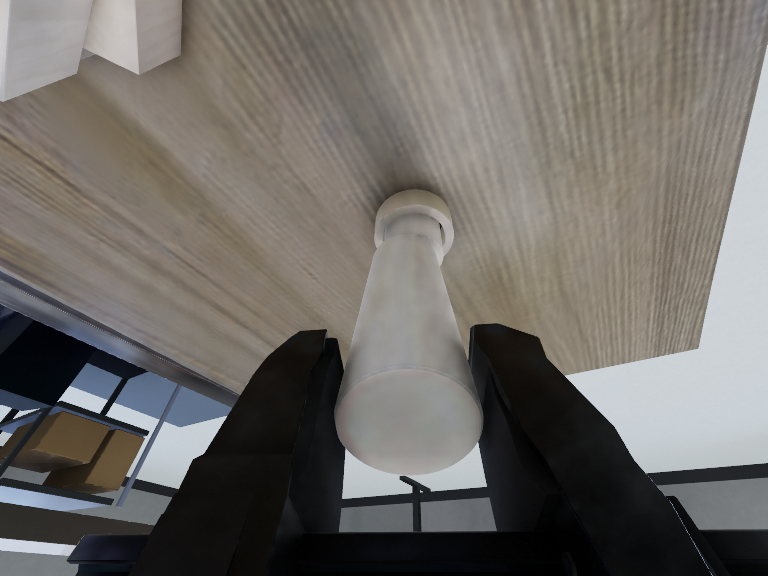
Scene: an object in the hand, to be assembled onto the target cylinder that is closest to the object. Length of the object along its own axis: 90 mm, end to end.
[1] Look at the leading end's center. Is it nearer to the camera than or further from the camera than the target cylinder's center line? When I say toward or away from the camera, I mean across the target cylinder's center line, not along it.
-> Nearer

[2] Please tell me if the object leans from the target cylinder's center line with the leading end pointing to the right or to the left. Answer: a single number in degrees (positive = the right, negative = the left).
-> -1

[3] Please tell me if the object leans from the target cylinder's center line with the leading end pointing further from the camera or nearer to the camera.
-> Further

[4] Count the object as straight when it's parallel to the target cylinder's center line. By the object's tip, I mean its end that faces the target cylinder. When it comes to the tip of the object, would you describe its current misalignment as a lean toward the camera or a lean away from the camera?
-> Away

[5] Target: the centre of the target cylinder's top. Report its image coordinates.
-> (413, 258)

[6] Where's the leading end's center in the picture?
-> (404, 265)

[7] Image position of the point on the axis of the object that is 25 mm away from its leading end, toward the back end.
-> (405, 289)

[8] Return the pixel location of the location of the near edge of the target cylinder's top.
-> (413, 234)

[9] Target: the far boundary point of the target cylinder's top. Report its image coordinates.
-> (413, 280)

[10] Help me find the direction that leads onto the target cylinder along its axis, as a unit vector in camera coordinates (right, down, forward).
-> [0.03, -0.73, 0.69]

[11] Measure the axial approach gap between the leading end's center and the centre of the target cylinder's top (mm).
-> 10

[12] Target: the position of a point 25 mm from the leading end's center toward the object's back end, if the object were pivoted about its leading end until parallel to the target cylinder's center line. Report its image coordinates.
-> (405, 308)

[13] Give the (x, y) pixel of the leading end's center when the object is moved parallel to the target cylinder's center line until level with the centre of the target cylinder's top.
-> (404, 251)
